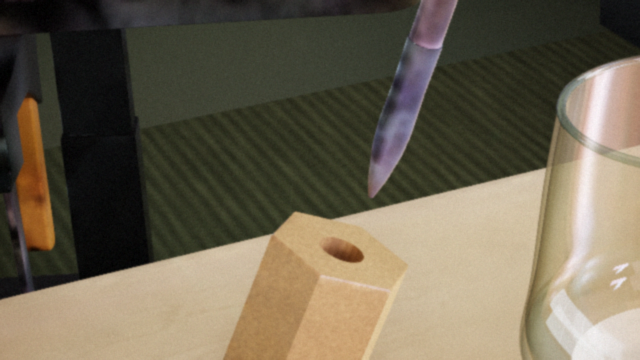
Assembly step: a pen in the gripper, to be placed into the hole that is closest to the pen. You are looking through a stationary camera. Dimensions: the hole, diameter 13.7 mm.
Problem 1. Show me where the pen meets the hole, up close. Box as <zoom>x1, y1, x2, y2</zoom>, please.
<zoom>230, 70, 490, 330</zoom>
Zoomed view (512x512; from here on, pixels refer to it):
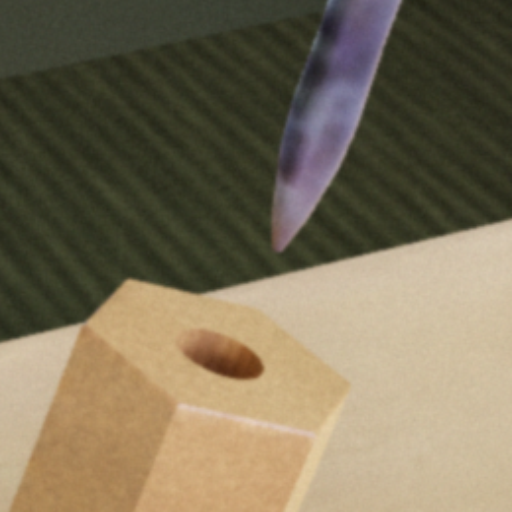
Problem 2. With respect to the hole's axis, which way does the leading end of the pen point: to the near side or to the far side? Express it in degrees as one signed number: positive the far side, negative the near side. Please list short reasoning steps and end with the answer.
Leading end at [277, 249]
30 mm back along its center line: [339, 70]
If it were straight, that would be at [352, 65]
The difference has a component of 8.0 px to the near side
At about 2.32 px/mm, that's 8.0 / 2.32 = 3.4 mm
Its back end leans asin(3.4 / 30) = 7° that way, so its leading end points to the far side
Answer: 7
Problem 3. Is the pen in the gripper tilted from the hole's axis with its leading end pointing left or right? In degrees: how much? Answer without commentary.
3° right
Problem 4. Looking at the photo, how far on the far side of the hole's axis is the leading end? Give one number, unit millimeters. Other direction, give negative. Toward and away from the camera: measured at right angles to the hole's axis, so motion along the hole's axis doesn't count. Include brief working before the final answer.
Leading end at [277, 249], hole at [219, 353]
Gap along the axis ≈ 15.8 mm
Pushed straight in, it lands at [238, 342]
Its miss has a component of 17.6 px to the far side
Scale that way ≈ 2.81 px/mm
Offset = 17.6 / 2.81 = 6.3 mm
Answer: 6.3
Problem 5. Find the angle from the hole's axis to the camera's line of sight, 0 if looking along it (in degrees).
66
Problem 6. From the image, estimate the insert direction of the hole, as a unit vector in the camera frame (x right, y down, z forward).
[-0.34, 0.86, 0.38]
